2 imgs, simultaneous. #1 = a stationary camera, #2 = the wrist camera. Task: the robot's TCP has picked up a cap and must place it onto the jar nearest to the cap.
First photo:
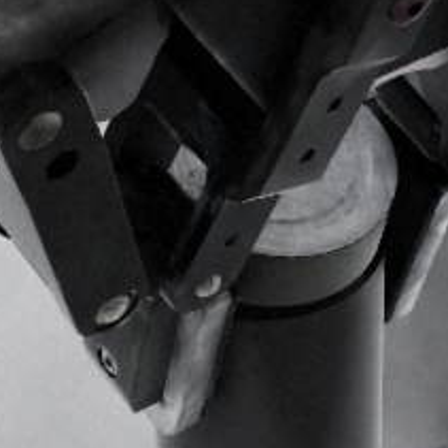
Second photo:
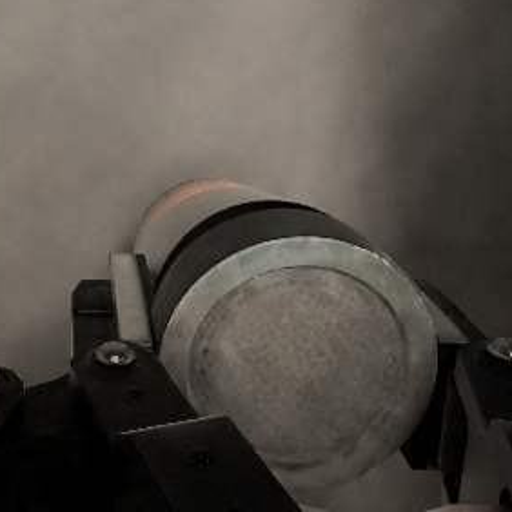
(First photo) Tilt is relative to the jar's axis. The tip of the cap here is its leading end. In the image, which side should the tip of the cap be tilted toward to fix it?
Right
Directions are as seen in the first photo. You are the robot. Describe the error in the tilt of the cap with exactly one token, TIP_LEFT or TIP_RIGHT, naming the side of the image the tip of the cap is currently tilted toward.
TIP_LEFT
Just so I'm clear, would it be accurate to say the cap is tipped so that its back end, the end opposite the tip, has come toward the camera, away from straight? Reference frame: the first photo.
Yes
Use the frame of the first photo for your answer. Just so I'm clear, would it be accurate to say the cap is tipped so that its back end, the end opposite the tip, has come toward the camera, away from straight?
Yes
